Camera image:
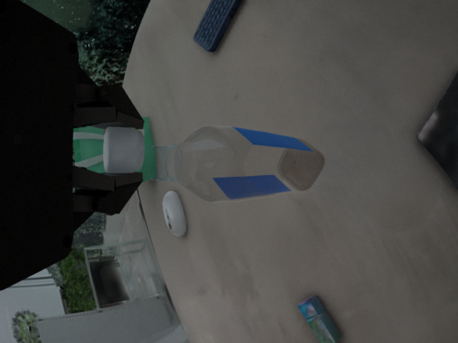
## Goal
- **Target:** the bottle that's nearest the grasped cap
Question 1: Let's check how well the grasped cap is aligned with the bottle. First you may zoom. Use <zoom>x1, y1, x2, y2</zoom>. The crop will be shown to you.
<zoom>80, 100, 180, 200</zoom>
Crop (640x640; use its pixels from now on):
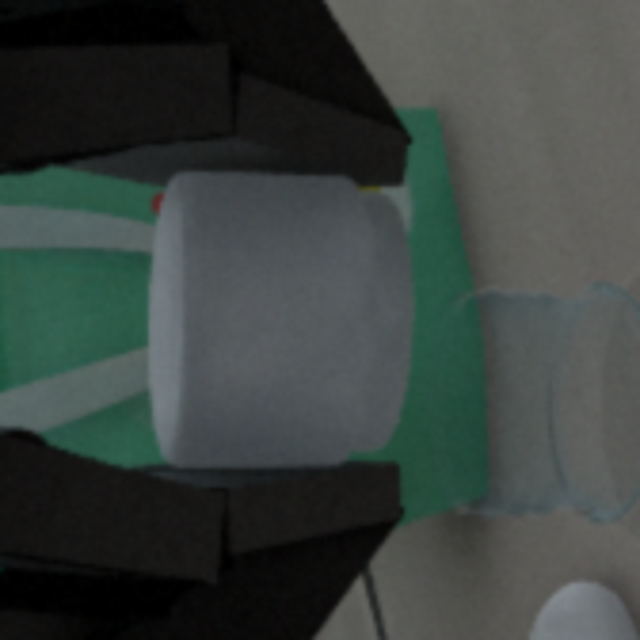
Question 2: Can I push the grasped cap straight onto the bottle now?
Not yet. Shift the grasped cap 9.1 mm down in the image and 1.4 mm closer to the camera. Then guide it straight on.
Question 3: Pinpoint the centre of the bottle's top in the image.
[476, 402]
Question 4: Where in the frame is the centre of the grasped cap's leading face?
[376, 321]
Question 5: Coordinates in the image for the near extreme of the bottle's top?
[521, 406]
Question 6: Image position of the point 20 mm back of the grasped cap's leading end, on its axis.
[204, 319]
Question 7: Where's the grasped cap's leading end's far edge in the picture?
[343, 323]
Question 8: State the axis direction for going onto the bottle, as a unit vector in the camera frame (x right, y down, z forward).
[0.76, -0.02, 0.64]
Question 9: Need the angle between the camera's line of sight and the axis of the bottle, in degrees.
69 deg
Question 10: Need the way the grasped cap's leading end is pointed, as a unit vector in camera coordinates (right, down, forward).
[0.78, -0.02, 0.63]
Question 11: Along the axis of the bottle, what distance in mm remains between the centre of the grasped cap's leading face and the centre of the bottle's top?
12.0 mm
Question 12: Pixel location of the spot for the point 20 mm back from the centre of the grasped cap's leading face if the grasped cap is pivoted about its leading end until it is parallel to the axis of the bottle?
[204, 317]
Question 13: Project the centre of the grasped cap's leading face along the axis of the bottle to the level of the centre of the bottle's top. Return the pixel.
[473, 323]
